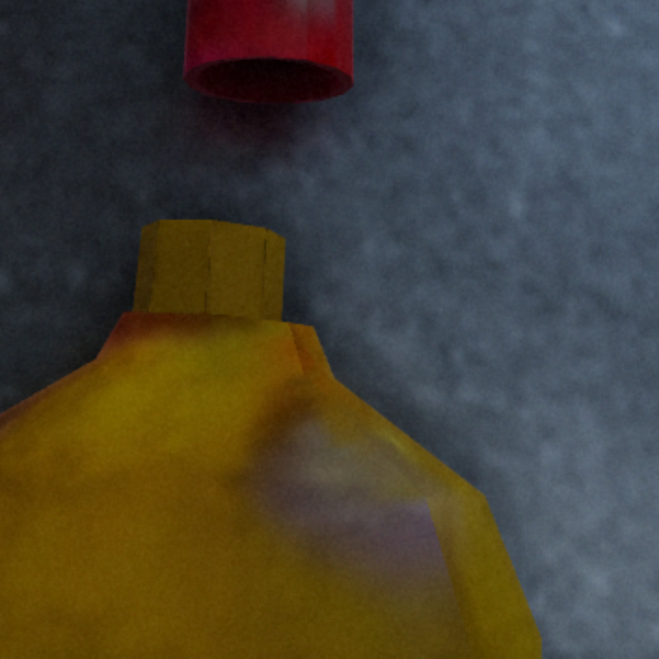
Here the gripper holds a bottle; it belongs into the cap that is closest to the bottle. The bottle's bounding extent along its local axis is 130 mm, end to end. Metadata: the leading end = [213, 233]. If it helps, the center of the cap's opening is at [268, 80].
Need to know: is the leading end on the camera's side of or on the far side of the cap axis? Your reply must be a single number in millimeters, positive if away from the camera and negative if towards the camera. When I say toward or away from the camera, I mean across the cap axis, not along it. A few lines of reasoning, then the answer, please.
Leading end at [213, 233], cap at [268, 80]
Gap along the axis ≈ 18.4 mm
Pushed straight in, it lands at [224, 68]
Its miss has a component of 9.3 px towards the camera
Scale that way ≈ 2.58 px/mm
Offset = 9.3 / 2.58 = 3.6 mm
Answer: -3.6

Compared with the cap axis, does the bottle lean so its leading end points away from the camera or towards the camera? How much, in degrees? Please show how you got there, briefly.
If it were straight, the bottle would be seen about 83° from end-on
It's seen about 80° from end-on
Its tail end leans 83 - 80 = 3° towards the camera, so its leading end points away from the camera
Answer: Away, 3°

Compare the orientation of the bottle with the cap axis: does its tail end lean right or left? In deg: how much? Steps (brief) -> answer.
Leading end at [213, 233]
30 mm back along its center line: [189, 549]
If it were straight, that would be at [192, 546]
The difference has a component of 2.7 px left
At about 10.46 px/mm, that's 2.7 / 10.46 = 0.3 mm
Its tail end leans asin(0.3 / 30) = 1° that way, so its leading end points right
Answer: Left, 1°
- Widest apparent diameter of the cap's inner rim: 143 px
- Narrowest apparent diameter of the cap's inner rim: 42 px
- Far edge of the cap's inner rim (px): [265, 100]
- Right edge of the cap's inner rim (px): [341, 85]
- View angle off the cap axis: 73°
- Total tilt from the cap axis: 3°
